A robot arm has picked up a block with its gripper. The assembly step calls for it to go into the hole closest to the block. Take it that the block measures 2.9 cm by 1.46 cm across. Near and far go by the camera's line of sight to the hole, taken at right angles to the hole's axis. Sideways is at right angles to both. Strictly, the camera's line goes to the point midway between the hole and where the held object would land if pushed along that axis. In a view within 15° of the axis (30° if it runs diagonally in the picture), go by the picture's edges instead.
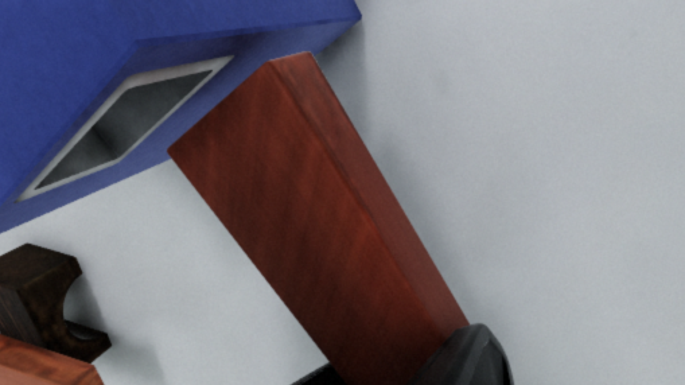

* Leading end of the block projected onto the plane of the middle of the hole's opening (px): (213, 69)
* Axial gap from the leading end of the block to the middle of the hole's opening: 5.7 mm
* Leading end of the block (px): (234, 100)
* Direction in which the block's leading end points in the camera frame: [-0.51, -0.78, -0.36]
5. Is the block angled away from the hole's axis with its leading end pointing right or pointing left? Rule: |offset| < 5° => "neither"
neither
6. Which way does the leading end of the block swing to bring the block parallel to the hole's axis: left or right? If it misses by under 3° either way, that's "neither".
neither
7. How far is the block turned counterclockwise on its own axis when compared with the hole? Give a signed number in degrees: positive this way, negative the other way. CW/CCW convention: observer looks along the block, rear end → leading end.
1
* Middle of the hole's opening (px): (122, 130)
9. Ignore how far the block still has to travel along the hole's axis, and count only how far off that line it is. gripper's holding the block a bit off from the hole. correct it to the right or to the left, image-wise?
to the left
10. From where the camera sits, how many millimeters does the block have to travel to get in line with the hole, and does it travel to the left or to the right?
19.0 mm, to the left
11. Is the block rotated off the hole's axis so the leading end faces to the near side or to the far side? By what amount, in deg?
0°
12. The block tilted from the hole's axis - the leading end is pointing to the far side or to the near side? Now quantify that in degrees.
0°
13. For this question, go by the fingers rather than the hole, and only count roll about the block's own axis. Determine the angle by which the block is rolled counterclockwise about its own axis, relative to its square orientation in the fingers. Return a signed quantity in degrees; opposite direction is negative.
1
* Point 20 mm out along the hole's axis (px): (198, 226)
